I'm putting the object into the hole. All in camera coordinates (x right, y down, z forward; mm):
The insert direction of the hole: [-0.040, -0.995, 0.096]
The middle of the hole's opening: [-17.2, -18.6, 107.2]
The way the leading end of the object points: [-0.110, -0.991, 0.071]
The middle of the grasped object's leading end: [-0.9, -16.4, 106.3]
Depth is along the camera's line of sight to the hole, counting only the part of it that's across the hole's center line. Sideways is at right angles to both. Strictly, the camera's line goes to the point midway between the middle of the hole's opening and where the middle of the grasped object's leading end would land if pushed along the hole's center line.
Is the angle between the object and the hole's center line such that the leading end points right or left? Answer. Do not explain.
left

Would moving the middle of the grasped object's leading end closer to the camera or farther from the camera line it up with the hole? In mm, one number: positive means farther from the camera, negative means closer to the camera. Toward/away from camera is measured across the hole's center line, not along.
2

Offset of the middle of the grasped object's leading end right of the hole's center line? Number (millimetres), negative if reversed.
16

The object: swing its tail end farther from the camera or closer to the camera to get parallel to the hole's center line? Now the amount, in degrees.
closer, 1°
